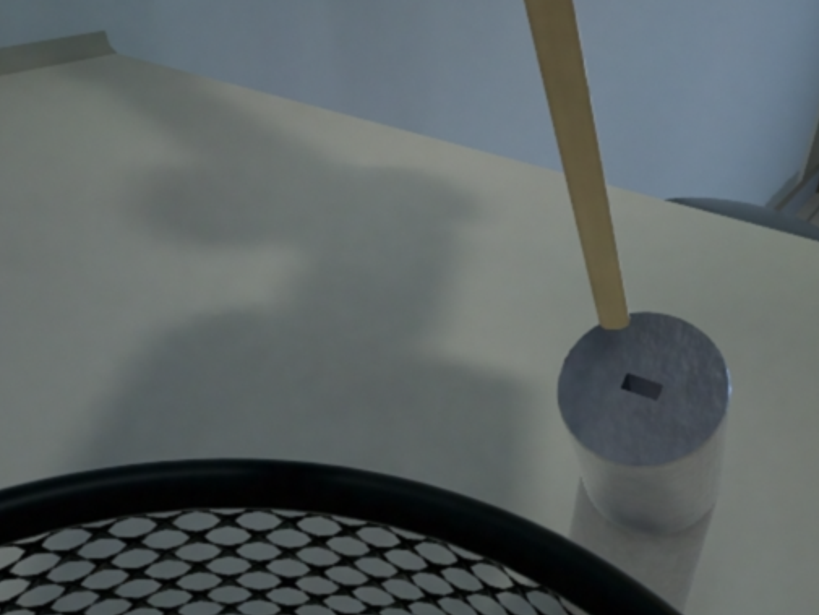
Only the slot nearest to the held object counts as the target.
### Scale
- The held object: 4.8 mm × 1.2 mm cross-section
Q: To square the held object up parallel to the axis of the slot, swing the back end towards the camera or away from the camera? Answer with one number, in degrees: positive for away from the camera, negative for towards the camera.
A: -2.1
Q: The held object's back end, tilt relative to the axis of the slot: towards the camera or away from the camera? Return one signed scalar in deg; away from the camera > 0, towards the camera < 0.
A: 2.1
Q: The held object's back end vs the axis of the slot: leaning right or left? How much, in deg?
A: 1.2 degrees left
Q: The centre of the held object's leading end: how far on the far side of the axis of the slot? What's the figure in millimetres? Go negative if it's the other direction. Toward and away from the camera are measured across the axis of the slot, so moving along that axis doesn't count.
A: 5.4
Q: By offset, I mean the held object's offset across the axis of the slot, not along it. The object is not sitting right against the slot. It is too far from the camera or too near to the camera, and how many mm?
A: Too far from the camera, by 5.4 mm.
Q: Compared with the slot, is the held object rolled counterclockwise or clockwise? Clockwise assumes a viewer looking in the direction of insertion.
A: Counterclockwise
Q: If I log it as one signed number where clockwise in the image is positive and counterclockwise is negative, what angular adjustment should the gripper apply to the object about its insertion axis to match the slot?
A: 25.4°
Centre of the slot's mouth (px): [641, 386]
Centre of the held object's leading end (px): [615, 326]
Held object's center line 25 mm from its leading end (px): [598, 242]
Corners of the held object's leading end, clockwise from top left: [601, 324], [629, 321], [630, 328], [601, 331]
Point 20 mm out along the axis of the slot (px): [635, 336]
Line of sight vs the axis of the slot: 23.0 degrees
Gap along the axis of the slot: 13.7 mm
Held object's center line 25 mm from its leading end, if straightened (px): [603, 247]
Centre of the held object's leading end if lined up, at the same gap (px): [637, 353]
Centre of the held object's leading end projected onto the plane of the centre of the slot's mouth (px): [621, 361]
